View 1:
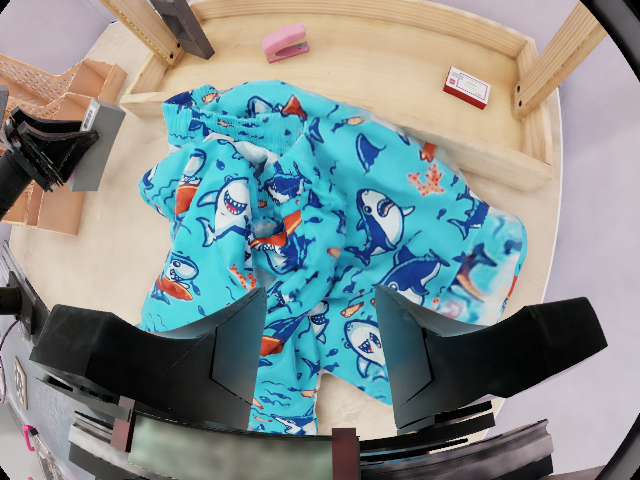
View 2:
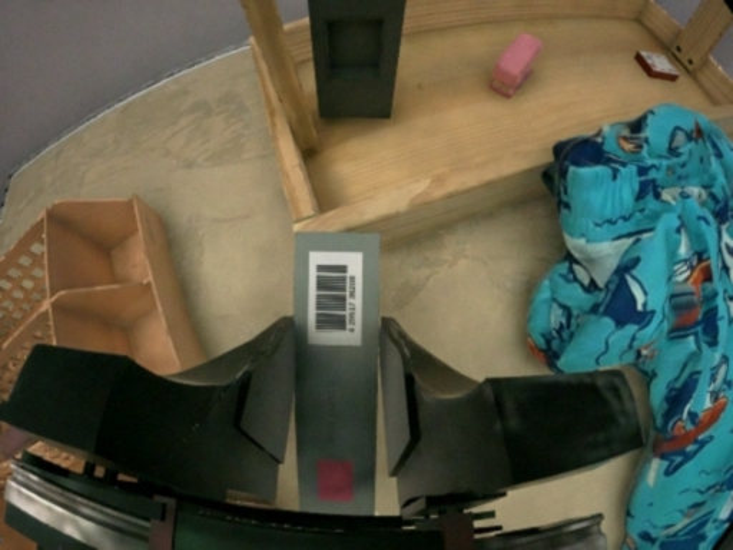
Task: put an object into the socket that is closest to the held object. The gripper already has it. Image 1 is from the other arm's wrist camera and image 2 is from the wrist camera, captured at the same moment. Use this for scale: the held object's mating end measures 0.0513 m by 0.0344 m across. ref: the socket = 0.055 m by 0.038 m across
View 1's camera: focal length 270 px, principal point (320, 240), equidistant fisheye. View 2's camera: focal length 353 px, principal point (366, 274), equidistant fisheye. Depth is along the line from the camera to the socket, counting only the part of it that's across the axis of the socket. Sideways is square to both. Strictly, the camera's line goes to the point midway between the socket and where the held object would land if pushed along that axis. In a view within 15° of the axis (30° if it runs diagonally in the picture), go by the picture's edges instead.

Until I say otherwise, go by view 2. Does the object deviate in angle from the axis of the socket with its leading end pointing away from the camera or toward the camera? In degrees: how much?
Toward, 14°

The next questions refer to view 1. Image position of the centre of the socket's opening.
(176, 27)

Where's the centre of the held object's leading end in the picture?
(109, 105)

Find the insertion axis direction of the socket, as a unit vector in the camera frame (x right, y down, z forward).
[0.56, -0.83, 0.03]

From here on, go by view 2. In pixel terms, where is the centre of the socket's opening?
(354, 50)

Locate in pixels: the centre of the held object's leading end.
(340, 241)

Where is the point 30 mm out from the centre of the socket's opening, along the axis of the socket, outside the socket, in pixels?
(353, 77)

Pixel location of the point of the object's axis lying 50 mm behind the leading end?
(337, 348)

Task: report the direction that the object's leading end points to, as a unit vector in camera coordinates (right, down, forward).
[0.02, -1.00, 0.07]

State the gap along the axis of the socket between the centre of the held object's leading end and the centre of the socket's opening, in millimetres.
144 mm

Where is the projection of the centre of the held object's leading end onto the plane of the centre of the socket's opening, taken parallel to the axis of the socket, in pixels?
(346, 52)

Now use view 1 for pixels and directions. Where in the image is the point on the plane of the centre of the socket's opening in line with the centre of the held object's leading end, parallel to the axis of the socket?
(175, 27)
